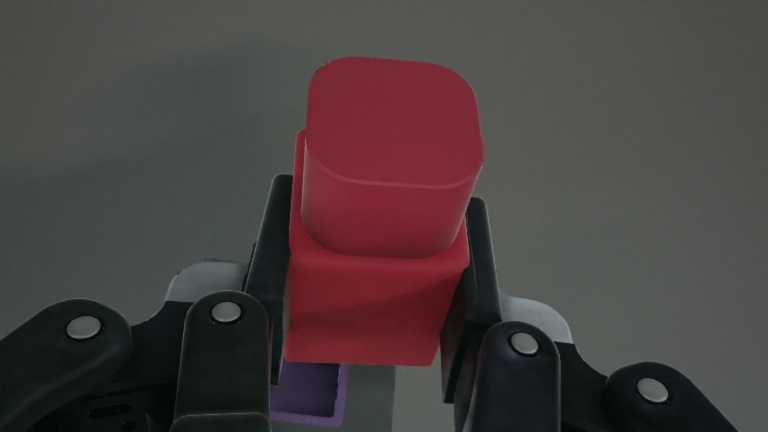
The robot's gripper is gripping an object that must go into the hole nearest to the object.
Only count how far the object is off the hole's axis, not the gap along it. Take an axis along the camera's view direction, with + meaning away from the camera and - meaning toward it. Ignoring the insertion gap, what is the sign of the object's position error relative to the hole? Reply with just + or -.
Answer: -

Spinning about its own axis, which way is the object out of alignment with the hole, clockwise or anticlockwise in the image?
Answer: It's out anticlockwise.

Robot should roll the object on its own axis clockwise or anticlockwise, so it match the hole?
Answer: clockwise

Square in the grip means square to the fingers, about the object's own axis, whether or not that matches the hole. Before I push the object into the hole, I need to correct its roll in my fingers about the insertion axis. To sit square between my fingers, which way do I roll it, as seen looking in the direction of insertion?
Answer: Clockwise

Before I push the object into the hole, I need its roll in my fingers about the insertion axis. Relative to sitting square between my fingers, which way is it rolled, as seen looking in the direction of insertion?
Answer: Counterclockwise

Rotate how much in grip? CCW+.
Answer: -5°

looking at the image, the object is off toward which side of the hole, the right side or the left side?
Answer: the right side

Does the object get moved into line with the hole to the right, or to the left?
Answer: left
